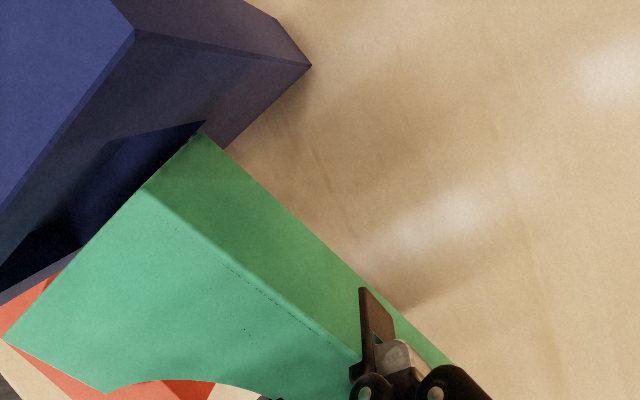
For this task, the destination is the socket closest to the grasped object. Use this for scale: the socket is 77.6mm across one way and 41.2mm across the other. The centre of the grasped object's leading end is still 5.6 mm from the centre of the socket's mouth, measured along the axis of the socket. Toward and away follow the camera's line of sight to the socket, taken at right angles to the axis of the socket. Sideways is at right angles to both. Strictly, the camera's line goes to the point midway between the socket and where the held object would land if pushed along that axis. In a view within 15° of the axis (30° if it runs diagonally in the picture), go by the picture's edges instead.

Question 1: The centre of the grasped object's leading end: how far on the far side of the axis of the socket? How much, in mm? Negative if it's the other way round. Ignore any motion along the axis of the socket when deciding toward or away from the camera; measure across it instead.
1.8
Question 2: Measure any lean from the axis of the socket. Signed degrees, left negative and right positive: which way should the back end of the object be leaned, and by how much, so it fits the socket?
-10°
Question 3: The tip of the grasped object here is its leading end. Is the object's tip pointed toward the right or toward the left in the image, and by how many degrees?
Toward the left, 10°
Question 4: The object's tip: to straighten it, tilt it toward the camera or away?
Away, by 8°.
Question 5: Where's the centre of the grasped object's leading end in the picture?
[101, 229]
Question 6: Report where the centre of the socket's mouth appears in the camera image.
[90, 212]
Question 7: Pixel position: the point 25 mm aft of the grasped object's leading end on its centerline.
[171, 277]
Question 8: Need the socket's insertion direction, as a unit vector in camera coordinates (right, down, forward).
[-0.64, -0.76, -0.16]
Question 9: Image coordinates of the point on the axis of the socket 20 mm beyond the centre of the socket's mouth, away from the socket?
[139, 261]
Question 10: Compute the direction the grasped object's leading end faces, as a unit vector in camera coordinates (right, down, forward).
[-0.67, -0.65, -0.35]
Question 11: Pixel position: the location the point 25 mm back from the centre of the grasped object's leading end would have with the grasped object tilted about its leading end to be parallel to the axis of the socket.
[161, 289]
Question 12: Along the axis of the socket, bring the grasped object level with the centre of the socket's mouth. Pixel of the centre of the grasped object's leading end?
[87, 215]
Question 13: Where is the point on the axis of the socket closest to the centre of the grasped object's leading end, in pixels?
[104, 226]
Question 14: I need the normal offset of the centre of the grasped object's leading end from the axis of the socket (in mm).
2.1 mm
